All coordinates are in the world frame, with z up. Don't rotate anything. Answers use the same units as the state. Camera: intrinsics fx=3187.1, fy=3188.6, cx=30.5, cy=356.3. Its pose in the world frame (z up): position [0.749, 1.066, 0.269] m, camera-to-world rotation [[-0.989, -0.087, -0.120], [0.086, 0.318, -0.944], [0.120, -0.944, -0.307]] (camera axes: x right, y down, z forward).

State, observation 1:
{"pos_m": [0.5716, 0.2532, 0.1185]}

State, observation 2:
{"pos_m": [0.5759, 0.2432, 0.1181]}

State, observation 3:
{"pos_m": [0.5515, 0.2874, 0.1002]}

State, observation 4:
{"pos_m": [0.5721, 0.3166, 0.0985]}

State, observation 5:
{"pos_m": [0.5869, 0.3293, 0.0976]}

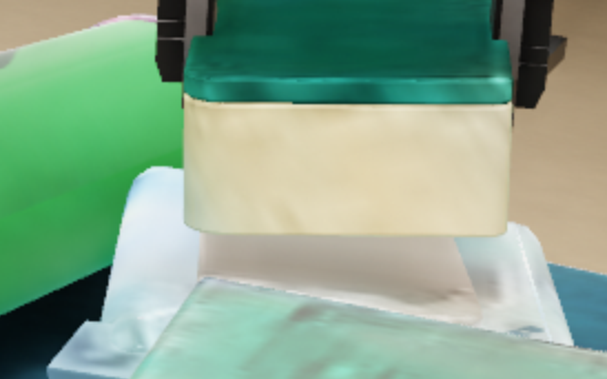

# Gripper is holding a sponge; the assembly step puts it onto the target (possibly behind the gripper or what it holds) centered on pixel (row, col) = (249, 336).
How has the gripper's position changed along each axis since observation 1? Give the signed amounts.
[0.0153, 0.0761, -0.0209]
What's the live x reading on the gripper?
0.5869
